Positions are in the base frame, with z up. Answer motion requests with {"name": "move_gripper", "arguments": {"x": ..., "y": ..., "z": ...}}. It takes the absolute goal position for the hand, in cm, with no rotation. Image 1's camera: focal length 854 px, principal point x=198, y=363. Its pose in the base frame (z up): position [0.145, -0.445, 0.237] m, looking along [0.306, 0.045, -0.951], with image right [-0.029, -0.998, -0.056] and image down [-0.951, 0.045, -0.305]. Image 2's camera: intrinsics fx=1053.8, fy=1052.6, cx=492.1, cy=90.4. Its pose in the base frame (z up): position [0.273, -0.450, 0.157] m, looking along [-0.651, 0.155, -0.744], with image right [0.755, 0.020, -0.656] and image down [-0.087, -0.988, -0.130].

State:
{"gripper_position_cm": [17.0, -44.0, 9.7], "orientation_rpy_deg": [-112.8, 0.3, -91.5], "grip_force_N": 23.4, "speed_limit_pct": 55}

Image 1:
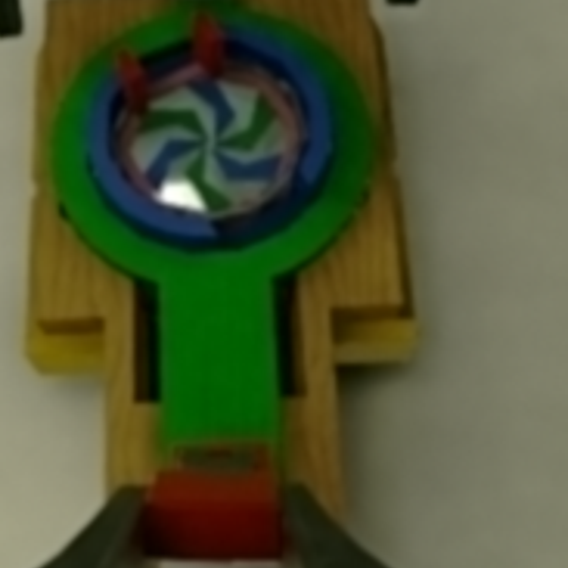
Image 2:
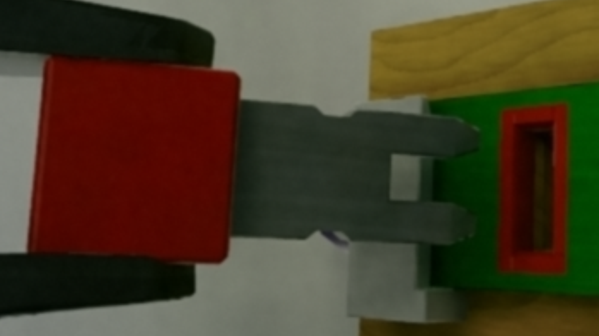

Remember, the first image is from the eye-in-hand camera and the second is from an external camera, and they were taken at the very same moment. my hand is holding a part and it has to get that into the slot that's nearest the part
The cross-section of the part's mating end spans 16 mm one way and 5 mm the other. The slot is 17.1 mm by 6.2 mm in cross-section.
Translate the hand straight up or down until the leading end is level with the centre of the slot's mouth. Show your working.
Now at [17.0, -44.0, 9.7]
Move by [0.0, 0.0, -1.2]
x: 17.0 + 0.0 = 17.0
y: -44.0 + 0.0 = -44.0
z: 9.7 - 1.2 = 8.5
Answer: {"name": "move_gripper", "arguments": {"x": 17.0, "y": -44.0, "z": 8.5}}
